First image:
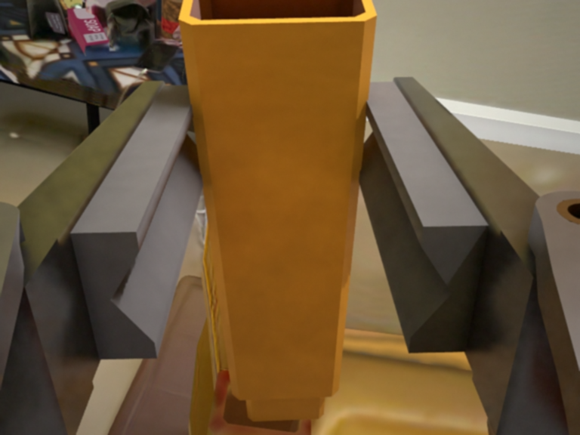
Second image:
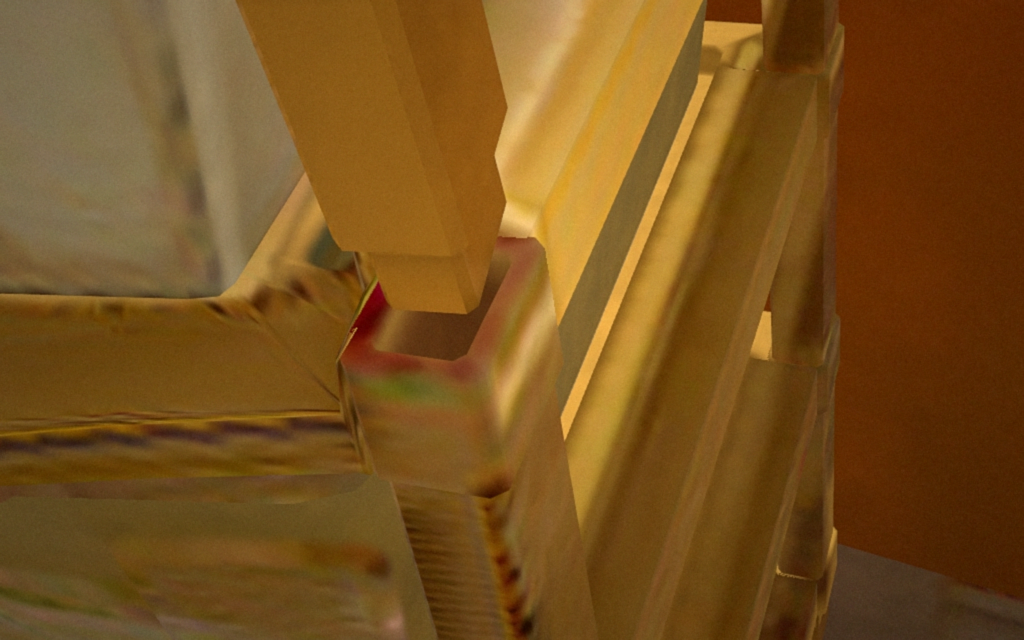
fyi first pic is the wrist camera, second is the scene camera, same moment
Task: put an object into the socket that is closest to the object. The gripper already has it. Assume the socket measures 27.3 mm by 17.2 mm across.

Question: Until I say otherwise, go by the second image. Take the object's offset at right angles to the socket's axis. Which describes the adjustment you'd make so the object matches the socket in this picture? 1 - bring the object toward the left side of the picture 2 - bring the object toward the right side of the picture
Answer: 1

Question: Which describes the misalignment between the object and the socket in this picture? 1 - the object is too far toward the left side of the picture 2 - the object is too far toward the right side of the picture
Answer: 2

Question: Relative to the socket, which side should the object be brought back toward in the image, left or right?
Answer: Left

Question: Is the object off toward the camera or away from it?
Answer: away

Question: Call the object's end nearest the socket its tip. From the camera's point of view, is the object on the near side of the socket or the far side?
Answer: The far side.

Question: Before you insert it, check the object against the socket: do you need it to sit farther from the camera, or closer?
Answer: Closer

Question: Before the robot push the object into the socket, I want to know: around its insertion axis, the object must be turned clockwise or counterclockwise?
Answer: Clockwise

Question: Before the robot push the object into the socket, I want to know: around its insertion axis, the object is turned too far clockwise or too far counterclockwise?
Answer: Too far counterclockwise

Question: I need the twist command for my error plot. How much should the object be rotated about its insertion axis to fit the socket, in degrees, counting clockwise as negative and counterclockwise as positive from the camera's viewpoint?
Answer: -6°

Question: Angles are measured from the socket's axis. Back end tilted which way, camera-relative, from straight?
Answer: Toward the camera.

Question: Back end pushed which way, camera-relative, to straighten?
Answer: Away from the camera.

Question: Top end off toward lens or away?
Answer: toward

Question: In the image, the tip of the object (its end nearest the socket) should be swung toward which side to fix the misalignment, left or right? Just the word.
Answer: left
